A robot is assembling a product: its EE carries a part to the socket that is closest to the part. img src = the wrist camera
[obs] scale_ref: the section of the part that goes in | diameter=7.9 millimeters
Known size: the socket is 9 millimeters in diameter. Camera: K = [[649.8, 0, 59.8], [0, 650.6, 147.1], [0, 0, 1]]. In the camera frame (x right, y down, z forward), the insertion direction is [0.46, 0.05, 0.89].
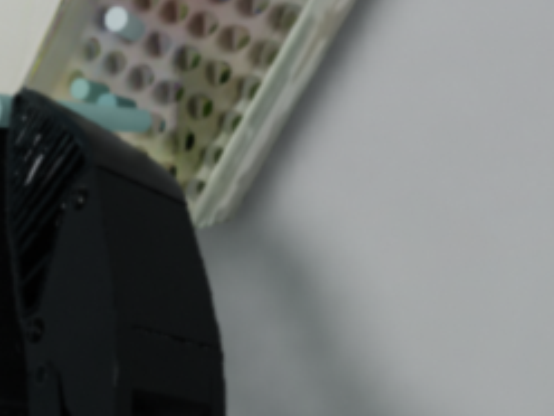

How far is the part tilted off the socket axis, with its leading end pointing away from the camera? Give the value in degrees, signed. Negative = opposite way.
-12
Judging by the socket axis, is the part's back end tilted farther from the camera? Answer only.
Yes
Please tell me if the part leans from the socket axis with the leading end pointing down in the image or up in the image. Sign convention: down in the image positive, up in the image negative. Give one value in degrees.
-5
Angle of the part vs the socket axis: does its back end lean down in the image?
Yes
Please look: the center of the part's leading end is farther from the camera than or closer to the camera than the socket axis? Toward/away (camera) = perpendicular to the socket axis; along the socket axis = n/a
Closer
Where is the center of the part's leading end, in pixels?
(142, 120)
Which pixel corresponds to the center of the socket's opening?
(153, 124)
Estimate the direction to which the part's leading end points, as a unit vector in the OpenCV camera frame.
[0.65, 0.01, 0.76]
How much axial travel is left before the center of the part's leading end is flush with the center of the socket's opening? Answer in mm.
22 mm
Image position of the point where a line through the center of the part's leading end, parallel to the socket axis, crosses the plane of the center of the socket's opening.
(163, 125)
